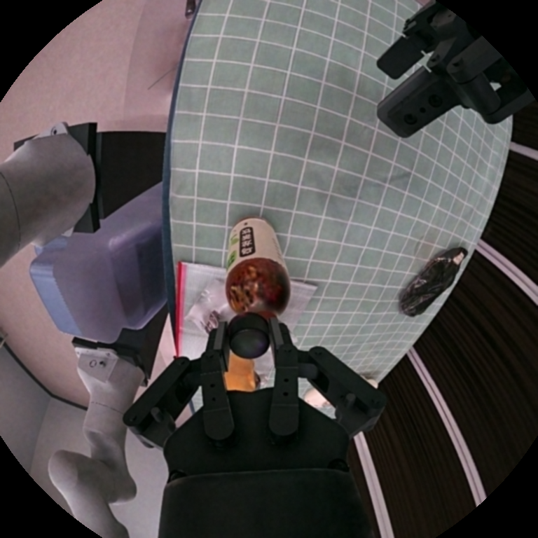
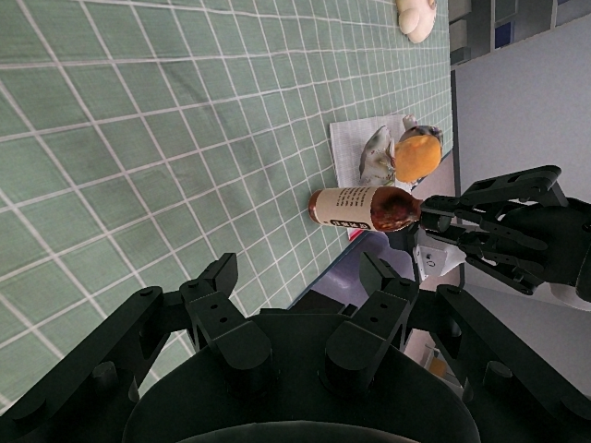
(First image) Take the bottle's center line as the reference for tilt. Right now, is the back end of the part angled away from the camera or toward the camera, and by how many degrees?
Toward the camera, 14 degrees
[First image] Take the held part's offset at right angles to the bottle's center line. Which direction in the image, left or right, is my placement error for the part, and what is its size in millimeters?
Left, 12 mm
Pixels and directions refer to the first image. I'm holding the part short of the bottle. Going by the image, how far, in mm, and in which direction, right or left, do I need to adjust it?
12 mm, right
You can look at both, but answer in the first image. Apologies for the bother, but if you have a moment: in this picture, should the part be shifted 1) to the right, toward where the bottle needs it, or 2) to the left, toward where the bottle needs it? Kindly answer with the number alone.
1
